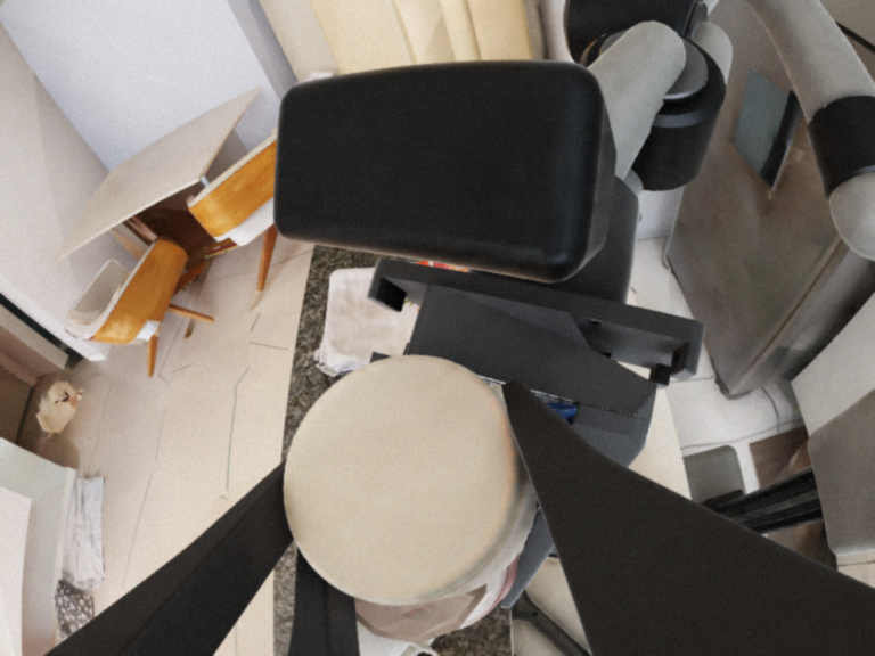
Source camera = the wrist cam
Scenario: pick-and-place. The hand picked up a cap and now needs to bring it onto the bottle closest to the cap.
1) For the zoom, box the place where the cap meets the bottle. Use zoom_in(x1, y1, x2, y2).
zoom_in(180, 196, 640, 656)
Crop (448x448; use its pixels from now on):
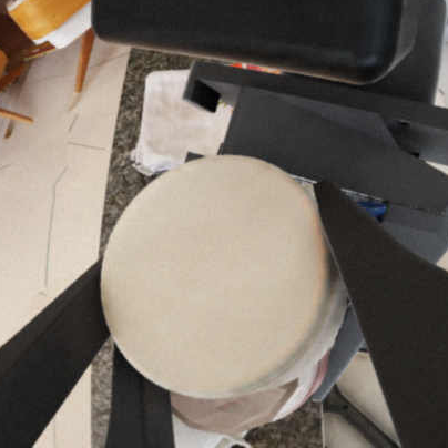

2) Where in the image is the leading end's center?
(247,292)

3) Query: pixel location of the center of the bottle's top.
(218,357)

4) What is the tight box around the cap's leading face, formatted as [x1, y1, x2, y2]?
[160, 201, 348, 390]

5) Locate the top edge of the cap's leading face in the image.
(268,201)

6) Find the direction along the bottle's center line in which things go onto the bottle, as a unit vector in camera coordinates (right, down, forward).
[0.24, 0.52, 0.82]

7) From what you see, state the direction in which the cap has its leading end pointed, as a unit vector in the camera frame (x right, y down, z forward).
[0.31, 0.53, 0.79]

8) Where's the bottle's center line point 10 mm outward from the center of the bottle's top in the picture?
(201,357)

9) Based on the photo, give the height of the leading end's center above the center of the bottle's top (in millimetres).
4.3 mm

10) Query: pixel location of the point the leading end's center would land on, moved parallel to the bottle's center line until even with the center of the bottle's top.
(252,295)

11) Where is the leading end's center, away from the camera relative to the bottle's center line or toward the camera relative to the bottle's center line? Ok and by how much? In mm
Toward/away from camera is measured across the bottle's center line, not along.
toward, 3.9 mm

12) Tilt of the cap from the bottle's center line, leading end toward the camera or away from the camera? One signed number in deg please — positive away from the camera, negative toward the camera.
-4.1

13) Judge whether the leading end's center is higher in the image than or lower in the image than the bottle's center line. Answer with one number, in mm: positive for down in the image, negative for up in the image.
-14.6

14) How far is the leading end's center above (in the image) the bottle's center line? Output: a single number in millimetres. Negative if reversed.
+14.6

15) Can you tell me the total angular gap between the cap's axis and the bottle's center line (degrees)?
4.1°
